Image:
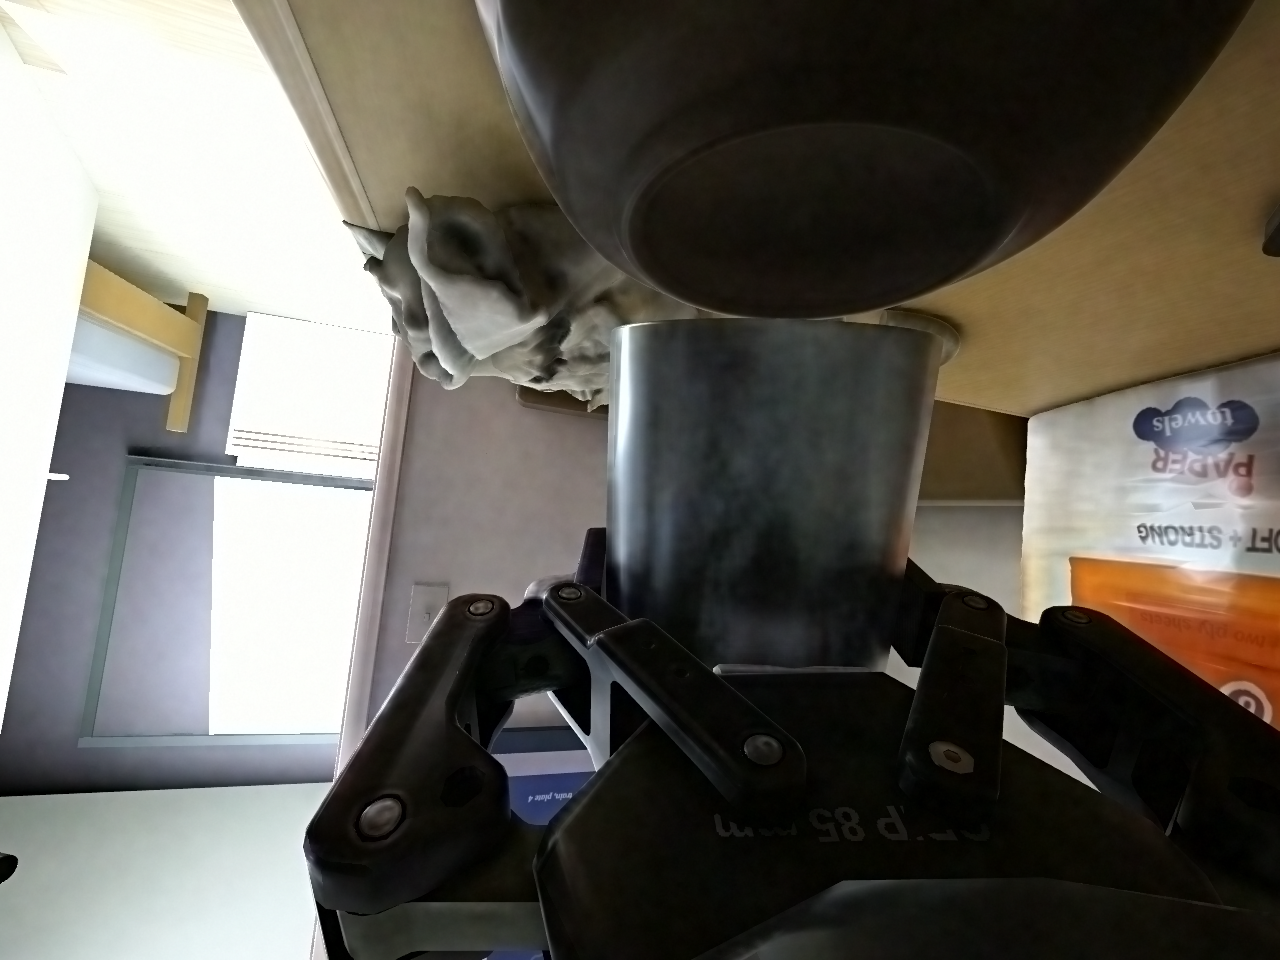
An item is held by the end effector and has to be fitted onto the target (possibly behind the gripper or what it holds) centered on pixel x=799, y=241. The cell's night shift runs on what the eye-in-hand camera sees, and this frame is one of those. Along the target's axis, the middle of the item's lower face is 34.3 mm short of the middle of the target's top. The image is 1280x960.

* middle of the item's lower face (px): (765, 338)
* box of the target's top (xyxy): [641, 119, 989, 308]
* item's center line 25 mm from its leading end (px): (757, 434)
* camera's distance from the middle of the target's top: 16.9 cm
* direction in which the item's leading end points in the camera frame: [0.05, -0.98, -0.19]
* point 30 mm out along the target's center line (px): (791, 342)
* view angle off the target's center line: 60.2°
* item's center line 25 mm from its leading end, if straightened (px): (758, 432)
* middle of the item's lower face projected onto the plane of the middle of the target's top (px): (775, 212)
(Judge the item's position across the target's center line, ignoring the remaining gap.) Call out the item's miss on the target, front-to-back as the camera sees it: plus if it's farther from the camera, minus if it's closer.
-14.7 mm
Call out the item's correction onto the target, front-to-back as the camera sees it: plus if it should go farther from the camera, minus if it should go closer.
+14.7 mm
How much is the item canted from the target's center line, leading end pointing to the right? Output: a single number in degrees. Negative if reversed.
+1.0
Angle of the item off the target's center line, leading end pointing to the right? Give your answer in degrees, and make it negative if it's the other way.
+1.0
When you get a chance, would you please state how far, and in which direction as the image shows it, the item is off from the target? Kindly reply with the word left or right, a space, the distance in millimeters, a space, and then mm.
left 6.9 mm
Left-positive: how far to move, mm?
-6.9 mm
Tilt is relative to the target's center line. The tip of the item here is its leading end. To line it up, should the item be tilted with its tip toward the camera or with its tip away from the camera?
Tilt it 15.4° with its tip away from the camera.
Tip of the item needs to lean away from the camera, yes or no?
Yes
